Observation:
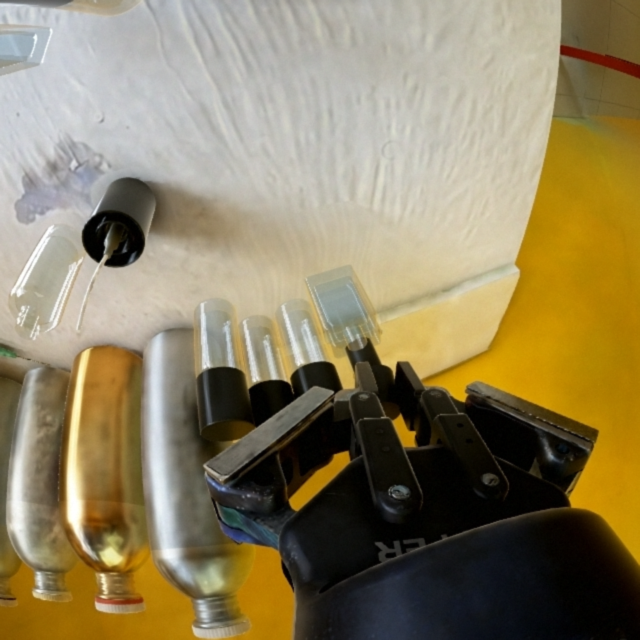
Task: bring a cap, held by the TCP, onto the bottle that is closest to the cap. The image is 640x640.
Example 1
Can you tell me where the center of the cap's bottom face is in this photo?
[377, 376]
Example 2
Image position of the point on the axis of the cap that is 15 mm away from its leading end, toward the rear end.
[380, 395]
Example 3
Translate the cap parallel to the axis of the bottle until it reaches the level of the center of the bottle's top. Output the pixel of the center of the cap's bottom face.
[363, 345]
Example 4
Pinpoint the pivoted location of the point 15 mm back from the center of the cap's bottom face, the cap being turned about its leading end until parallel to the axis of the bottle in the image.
[386, 398]
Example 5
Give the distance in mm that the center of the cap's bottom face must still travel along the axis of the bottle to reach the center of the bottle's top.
23.3 mm
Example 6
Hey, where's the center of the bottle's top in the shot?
[358, 344]
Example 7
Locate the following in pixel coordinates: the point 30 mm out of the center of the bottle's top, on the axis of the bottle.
[375, 386]
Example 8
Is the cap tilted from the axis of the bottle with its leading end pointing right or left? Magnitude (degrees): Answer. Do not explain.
Right, 10°
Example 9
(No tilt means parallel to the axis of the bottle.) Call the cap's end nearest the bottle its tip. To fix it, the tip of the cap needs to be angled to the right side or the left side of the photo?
It needs to be angled to the left side.
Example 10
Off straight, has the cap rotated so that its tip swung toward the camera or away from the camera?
Away from the camera
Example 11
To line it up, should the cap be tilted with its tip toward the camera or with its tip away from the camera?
Tilt it 19° with its tip toward the camera.
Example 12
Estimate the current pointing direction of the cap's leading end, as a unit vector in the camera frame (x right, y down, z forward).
[0.00, -0.58, 0.81]
